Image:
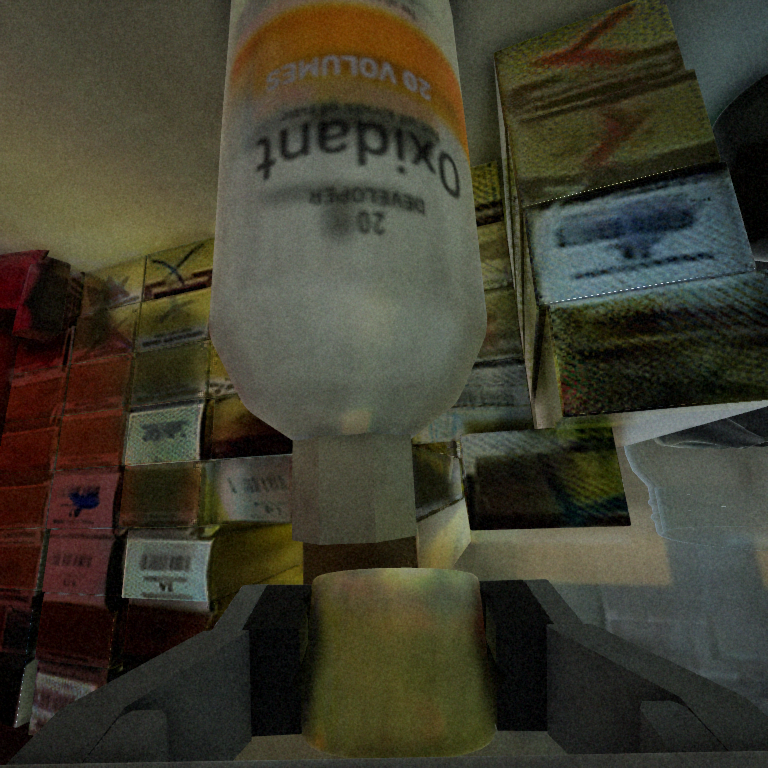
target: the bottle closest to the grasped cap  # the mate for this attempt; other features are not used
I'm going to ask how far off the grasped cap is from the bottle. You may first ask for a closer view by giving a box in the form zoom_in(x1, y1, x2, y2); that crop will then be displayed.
zoom_in(220, 388, 600, 768)
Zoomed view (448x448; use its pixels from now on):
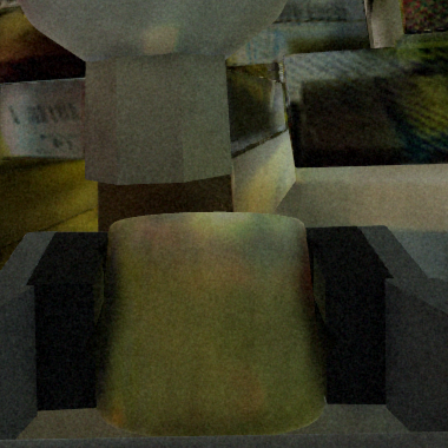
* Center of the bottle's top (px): (162, 172)
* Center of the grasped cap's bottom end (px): (206, 222)
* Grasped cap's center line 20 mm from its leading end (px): (209, 367)
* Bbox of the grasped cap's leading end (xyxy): [109, 210, 304, 231]
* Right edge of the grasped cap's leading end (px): (302, 221)
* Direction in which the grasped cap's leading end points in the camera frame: [-0.01, -0.85, 0.52]
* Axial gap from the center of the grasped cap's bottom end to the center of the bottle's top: 8.1 mm
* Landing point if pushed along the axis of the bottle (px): (203, 173)
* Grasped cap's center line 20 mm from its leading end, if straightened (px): (212, 354)

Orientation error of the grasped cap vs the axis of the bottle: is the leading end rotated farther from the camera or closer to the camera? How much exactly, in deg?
Farther, 18 degrees

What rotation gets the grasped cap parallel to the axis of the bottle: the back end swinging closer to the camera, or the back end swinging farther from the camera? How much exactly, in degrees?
Farther, 18 degrees

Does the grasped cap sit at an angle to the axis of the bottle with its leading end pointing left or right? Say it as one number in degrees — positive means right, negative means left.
2

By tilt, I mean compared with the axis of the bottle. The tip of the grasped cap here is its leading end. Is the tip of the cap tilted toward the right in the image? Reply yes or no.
yes

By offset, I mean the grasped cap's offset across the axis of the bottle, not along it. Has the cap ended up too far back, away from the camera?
No

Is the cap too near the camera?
Yes
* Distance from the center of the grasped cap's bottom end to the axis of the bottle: 9.1 mm
